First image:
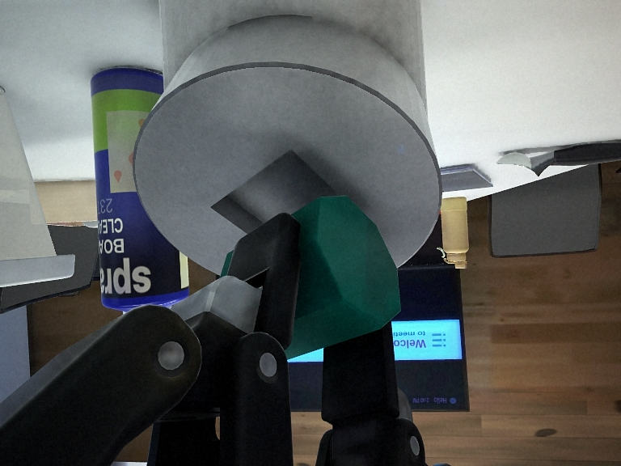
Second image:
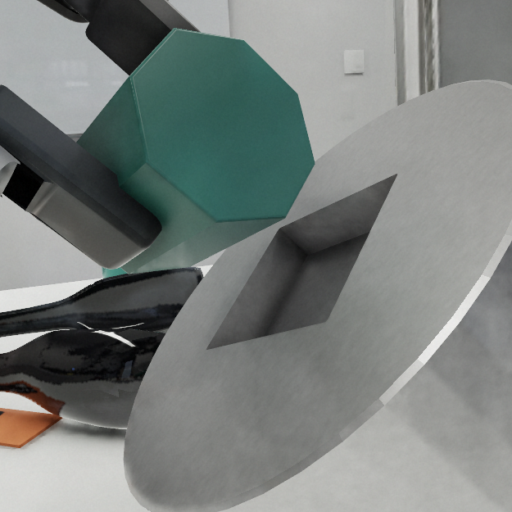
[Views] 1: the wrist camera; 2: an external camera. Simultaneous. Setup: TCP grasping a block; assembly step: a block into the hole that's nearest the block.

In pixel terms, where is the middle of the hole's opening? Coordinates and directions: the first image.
(286, 212)

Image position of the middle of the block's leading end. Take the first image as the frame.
(313, 236)

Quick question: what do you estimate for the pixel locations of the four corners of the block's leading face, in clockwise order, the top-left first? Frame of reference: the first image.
(254, 244), (343, 191), (379, 226), (290, 271)

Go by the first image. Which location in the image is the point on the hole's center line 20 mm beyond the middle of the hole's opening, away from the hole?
(279, 255)

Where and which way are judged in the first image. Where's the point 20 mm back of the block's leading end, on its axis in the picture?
(308, 283)

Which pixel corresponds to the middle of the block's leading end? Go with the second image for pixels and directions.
(247, 219)

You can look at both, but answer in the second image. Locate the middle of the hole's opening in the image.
(297, 265)

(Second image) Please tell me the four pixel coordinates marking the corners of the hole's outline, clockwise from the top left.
(279, 228), (398, 172), (326, 321), (205, 350)

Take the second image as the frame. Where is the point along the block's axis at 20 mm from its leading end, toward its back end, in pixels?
(179, 160)

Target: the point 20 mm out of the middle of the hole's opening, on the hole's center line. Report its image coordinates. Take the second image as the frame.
(230, 202)

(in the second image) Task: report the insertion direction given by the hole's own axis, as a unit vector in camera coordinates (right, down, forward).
[0.69, 0.65, 0.32]

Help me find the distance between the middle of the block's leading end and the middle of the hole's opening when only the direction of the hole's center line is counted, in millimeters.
12.1

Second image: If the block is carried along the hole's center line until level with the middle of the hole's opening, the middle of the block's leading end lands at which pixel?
(284, 254)

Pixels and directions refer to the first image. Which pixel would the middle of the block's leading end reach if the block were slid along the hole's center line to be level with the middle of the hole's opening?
(316, 211)

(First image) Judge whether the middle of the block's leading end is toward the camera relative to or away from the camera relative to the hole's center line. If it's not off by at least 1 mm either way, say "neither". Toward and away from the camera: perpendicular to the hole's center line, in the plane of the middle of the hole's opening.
Toward

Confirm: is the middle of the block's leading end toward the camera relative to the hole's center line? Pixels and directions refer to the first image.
Yes

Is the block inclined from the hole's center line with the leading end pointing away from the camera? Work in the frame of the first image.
Yes

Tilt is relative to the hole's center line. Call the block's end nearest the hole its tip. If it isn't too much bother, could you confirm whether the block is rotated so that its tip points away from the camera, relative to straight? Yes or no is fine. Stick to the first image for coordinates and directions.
Yes

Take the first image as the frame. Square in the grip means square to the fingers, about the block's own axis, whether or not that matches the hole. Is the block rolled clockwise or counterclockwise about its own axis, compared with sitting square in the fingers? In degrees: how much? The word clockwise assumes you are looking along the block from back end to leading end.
1 degree counterclockwise

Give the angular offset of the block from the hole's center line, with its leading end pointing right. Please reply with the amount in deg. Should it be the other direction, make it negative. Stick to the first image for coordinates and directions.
1

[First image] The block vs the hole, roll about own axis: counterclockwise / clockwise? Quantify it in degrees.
1 degree counterclockwise

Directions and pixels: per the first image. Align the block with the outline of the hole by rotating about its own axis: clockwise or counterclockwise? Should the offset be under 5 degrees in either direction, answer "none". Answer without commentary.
none
